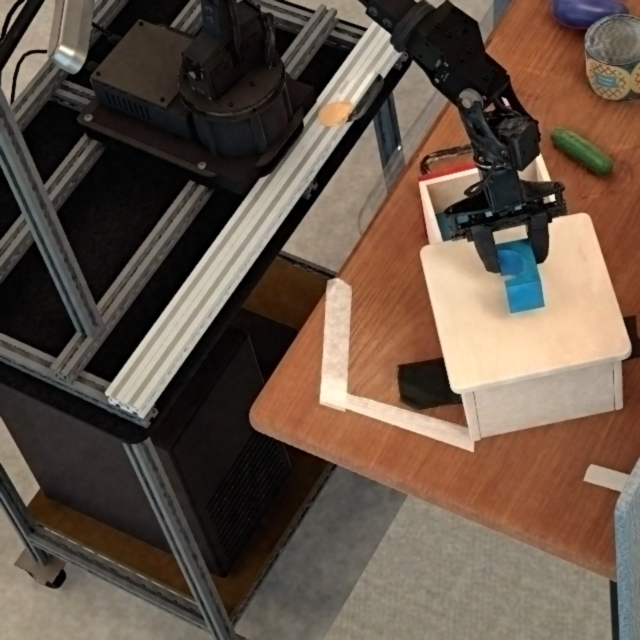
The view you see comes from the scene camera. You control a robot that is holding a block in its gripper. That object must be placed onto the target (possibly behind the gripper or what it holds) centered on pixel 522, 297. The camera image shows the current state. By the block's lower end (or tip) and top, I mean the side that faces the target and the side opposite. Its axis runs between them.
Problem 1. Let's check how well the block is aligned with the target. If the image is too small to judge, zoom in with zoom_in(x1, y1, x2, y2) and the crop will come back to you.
zoom_in(250, 120, 640, 510)
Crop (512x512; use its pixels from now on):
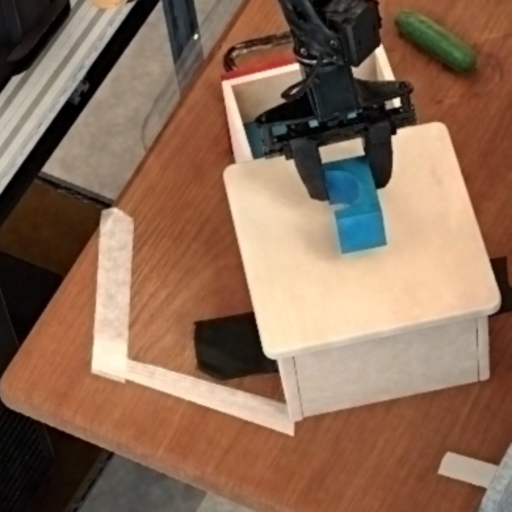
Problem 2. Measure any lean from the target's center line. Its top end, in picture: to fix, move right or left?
right
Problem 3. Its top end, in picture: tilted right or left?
left
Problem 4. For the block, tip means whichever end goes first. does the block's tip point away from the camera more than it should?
no
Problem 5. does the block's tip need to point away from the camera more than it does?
yes
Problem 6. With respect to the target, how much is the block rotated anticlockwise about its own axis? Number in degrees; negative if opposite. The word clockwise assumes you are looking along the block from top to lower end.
-1
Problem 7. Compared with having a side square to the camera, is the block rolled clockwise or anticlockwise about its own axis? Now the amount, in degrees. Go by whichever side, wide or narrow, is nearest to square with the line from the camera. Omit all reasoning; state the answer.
4 deg anticlockwise
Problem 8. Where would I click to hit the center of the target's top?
[358, 232]
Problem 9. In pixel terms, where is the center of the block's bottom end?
[356, 220]
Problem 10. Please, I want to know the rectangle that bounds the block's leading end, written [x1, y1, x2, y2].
[327, 188, 387, 254]
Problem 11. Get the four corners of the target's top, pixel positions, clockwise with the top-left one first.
[221, 165], [446, 117], [502, 304], [264, 354]
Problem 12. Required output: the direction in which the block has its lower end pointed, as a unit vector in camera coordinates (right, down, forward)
[0.19, 0.75, 0.63]
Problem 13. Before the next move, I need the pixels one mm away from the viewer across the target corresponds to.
1.3
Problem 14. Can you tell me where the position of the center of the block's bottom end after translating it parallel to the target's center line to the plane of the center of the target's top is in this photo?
[358, 234]
